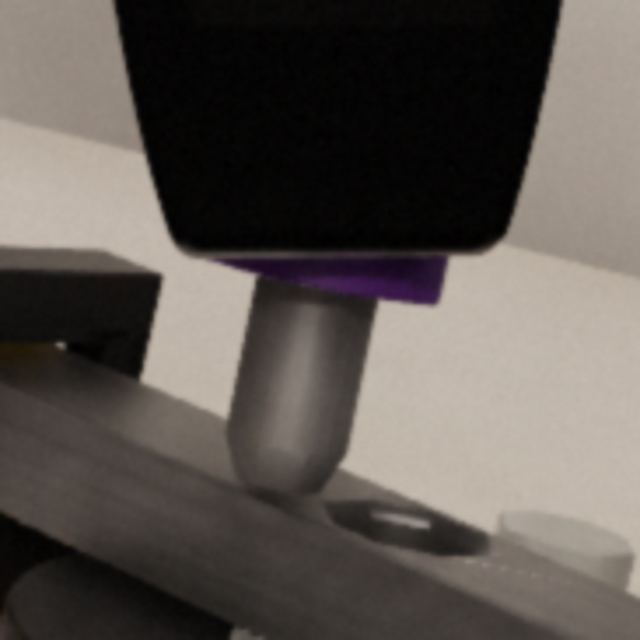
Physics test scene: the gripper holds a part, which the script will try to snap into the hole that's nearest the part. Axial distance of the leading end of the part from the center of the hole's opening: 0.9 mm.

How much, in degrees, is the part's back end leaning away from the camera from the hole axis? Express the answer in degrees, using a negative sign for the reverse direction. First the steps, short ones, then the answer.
Leading end at [278, 486]
10 mm back along its center line: [307, 338]
If it were straight, that would be at [311, 341]
The difference has a component of 2.5 px farther from the camera
At about 2.88 px/mm, that's 2.5 / 2.88 = 0.9 mm
Its back end leans asin(0.9 / 10) = 5° that way, so its leading end points closer to the camera
Final answer: 5
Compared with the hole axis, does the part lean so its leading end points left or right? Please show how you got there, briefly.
Leading end at [278, 486]
10 mm back along its center line: [307, 338]
If it were straight, that would be at [311, 341]
The difference has a component of 4.7 px left
At about 15.29 px/mm, that's 4.7 / 15.29 = 0.3 mm
Its back end leans asin(0.3 / 10) = 2° that way, so its leading end points right
Final answer: Right
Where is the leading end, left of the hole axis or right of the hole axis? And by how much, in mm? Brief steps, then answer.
Leading end at [278, 486], hole at [407, 528]
Gap along the axis ≈ 0.9 mm
Pushed straight in, it lands at [275, 498]
Its miss has a component of 135.4 px left
Scale that way ≈ 15.13 px/mm
Offset = 135.4 / 15.13 = 8.9 mm
Final answer: 8.9 mm left
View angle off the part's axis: 82°
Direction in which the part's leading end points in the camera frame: [-0.20, 0.97, 0.11]
